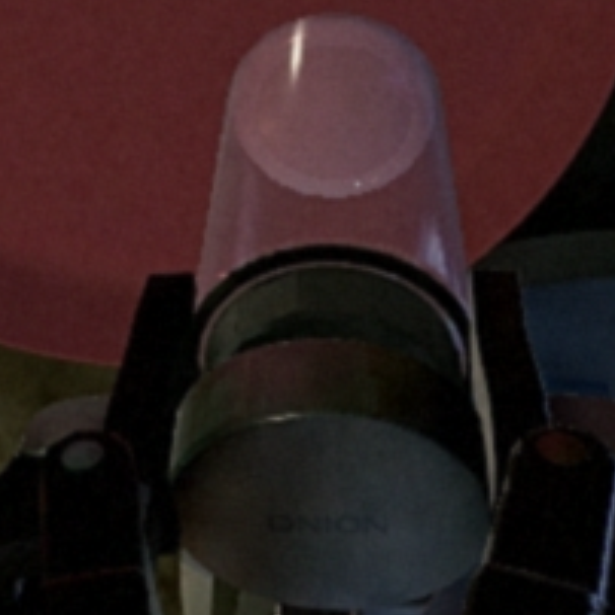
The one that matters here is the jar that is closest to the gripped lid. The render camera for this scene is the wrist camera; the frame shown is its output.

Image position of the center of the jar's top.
(329, 412)
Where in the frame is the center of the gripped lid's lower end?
(328, 445)
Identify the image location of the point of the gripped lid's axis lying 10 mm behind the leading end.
(326, 504)
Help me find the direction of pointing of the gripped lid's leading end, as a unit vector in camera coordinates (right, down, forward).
[0.11, -0.62, 0.77]
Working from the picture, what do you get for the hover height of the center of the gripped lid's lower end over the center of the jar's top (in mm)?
3
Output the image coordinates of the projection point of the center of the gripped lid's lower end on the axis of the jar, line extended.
(329, 428)
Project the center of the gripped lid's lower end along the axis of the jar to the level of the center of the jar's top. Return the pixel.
(328, 428)
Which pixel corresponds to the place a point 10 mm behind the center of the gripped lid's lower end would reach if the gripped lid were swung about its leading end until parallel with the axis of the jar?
(327, 499)
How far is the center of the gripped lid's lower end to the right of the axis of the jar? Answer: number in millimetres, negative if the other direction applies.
0
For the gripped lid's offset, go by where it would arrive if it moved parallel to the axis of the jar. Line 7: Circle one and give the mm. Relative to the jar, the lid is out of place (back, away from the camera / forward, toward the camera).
Back, away from the camera, 3 mm
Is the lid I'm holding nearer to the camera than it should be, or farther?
It's farther than it should be.
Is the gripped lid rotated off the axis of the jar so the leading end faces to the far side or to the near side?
near side
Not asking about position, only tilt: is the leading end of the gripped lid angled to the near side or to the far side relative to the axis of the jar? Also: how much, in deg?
6 deg to the near side
